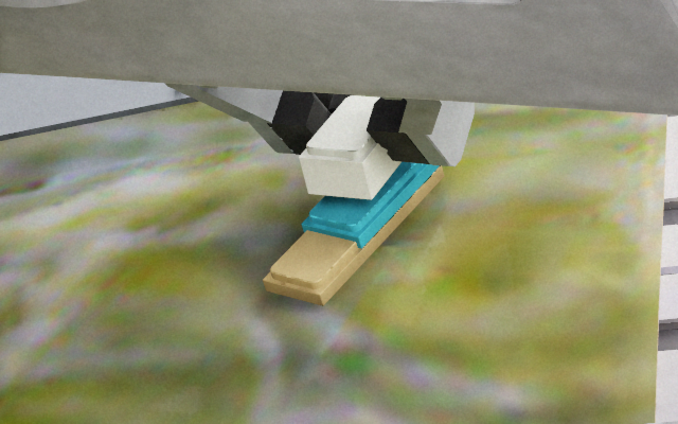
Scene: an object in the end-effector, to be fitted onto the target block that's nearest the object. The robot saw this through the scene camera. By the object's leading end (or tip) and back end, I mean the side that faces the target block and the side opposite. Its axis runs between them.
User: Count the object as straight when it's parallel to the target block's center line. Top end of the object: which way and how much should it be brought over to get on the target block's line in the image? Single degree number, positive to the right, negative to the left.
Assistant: -2°
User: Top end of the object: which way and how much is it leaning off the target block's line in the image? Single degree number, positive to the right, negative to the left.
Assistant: 2°
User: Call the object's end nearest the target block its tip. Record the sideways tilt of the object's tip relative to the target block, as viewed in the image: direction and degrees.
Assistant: Left, 2°
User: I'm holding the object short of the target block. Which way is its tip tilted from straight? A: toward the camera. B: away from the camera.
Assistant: A
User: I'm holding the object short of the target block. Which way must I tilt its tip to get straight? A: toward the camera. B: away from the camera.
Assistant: B
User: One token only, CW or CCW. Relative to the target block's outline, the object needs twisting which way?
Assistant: CW
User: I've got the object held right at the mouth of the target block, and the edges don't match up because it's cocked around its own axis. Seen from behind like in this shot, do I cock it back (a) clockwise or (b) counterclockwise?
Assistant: a
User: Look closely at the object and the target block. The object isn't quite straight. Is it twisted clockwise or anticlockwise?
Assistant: anticlockwise
